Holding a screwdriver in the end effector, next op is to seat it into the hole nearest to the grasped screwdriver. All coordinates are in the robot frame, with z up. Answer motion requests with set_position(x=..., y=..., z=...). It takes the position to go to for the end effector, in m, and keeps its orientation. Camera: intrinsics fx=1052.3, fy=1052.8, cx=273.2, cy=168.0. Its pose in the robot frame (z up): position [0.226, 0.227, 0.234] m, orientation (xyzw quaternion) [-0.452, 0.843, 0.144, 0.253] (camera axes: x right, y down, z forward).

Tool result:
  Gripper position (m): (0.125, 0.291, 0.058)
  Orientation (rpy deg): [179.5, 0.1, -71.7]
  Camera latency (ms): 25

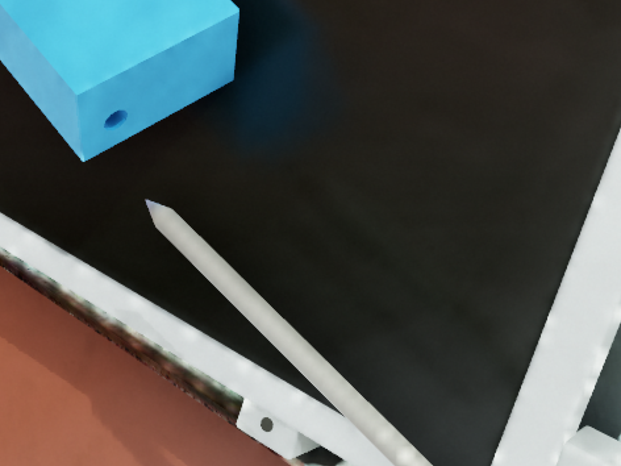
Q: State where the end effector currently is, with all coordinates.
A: (0.125, 0.291, 0.058)
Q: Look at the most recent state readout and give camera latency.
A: 25 ms
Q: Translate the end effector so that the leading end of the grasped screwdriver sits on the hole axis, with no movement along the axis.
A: set_position(x=0.126, y=0.288, z=0.051)
